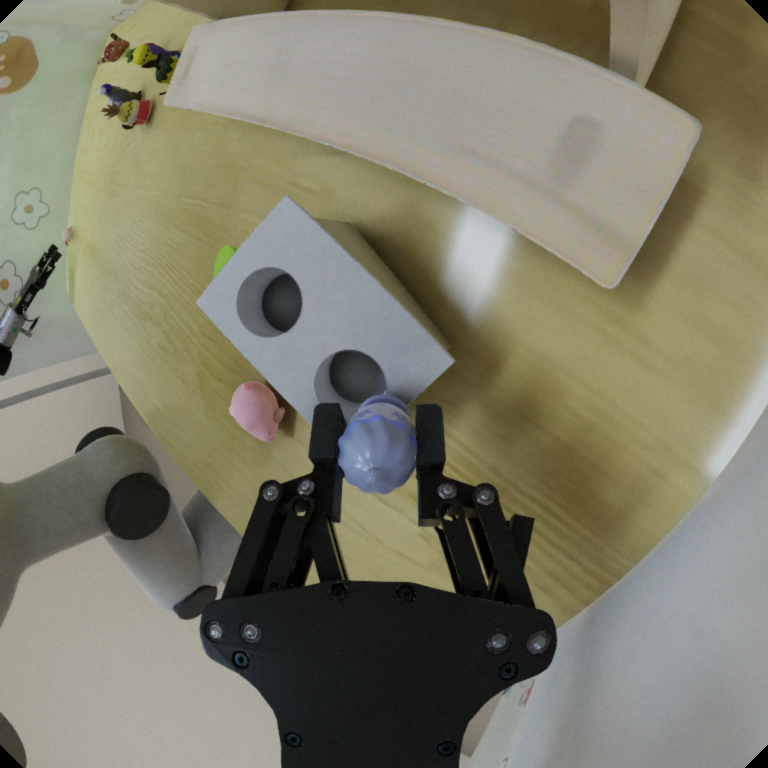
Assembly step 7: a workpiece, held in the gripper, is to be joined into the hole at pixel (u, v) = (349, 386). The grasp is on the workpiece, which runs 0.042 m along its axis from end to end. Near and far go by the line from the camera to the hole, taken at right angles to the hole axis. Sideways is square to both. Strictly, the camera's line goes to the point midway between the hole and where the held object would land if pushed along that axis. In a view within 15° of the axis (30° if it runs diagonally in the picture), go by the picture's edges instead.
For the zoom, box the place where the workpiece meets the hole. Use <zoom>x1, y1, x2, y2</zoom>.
<zoom>260, 320, 460, 520</zoom>
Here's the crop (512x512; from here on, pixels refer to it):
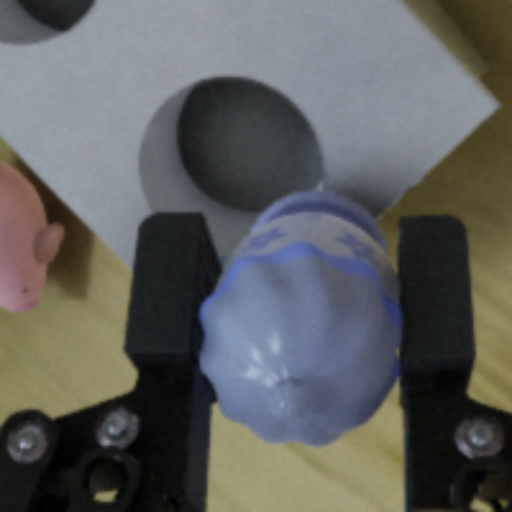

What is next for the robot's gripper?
Swing the workpiece's tail end 3° toward the viewer, pivoting on its leading end. Shift the workpiece 16 mm to the left and 5 mm toward the viewer. Then guide it straight in.

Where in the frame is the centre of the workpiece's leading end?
[317, 257]

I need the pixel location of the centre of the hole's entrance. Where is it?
[229, 169]

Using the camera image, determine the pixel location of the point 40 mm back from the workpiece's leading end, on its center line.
[290, 400]

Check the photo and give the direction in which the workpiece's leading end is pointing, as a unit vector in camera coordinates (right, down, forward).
[0.07, -0.27, 0.96]

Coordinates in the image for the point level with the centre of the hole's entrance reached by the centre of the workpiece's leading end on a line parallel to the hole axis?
[318, 251]

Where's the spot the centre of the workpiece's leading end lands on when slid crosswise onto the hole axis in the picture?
[226, 173]
